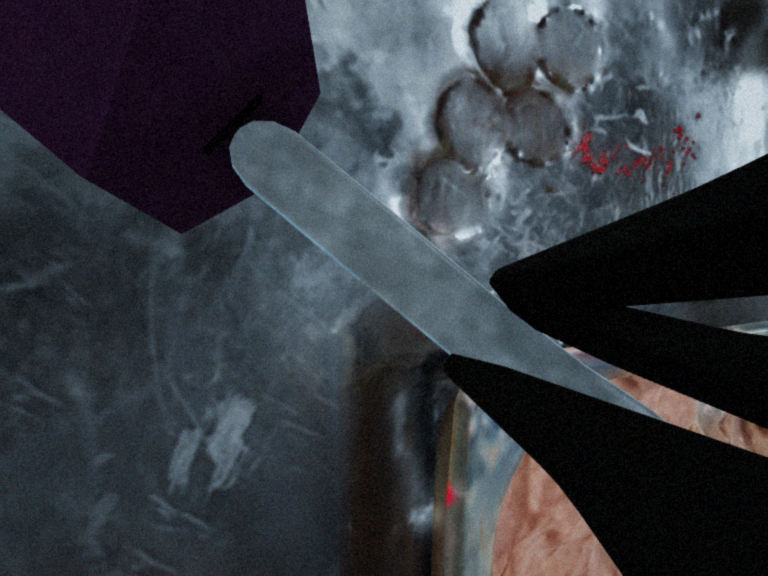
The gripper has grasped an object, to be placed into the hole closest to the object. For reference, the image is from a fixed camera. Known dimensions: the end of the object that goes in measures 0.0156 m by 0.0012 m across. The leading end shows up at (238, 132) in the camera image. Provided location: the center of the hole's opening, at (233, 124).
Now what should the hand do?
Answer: Twist the object 5 degrees clockwise, as seen from its rear end. Shift the object 0.6 mm toward the top of the picture and 2.1 mm to the near side. Then push it straight in.
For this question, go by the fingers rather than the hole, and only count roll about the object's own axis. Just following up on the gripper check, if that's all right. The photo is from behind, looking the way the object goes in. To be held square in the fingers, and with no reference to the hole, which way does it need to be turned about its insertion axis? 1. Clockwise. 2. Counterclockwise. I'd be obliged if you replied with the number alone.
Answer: 1
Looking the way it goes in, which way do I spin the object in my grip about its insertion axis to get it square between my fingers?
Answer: Clockwise
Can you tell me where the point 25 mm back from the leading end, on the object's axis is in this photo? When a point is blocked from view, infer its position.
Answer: (328, 206)
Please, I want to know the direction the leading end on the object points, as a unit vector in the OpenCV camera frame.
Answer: [-0.77, -0.64, 0.05]
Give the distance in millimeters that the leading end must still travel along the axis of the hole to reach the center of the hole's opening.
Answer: 0.4 mm
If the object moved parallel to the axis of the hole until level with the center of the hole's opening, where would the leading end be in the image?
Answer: (237, 131)
